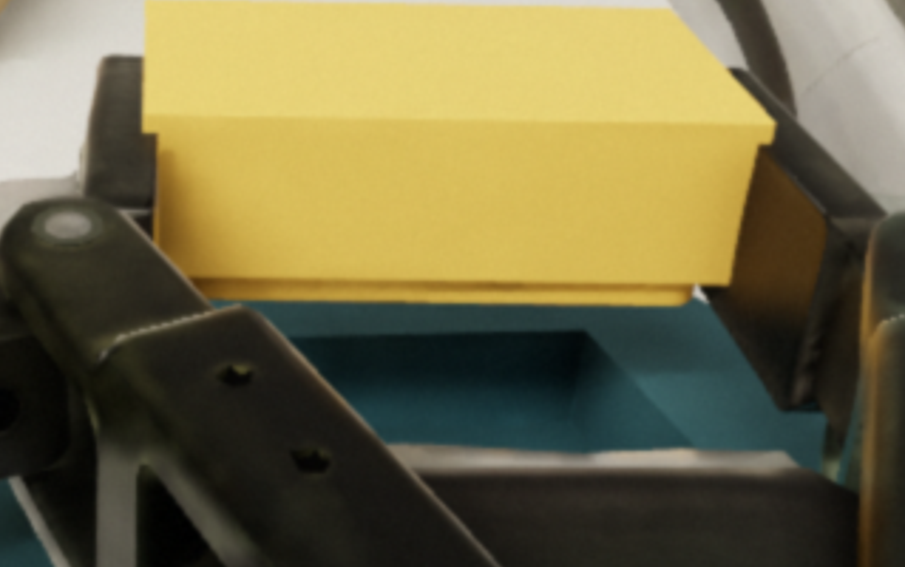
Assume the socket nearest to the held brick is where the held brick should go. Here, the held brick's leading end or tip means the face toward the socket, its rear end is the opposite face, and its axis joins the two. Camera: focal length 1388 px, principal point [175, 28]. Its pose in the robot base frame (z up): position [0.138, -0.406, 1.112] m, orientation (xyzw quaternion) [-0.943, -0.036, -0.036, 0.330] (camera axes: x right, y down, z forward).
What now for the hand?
Swing the held brick's rear end 8 deg away from the viewer, pivoting on its leading end. Roll it 8 deg anticlockwise, as seen from its rear end. Move the held brick 2 mm away from the viewer. Then slide it straight in.
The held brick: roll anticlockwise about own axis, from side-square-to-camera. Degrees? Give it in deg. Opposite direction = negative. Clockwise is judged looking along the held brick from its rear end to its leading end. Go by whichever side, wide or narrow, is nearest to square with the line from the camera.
13
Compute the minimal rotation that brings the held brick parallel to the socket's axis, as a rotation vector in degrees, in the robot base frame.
[-8, 1, -1]
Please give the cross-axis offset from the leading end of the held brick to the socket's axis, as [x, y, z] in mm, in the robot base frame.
[0.6, 1.9, -1.4]
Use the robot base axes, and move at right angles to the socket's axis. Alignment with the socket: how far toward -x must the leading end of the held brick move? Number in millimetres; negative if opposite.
-1
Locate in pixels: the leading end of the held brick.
[413, 241]
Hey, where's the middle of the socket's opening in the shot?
[396, 397]
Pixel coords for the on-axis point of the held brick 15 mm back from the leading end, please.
[425, 126]
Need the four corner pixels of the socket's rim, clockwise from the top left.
[119, 341], [584, 329], [709, 461], [155, 484]
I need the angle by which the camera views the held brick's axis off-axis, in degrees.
60
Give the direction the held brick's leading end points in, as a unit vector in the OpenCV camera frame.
[-0.02, 0.92, 0.38]
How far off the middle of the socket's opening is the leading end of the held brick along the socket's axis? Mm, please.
22 mm
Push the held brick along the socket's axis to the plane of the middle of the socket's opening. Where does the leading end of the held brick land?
[395, 407]
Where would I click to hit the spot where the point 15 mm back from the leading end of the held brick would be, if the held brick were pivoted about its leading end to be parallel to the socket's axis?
[426, 120]
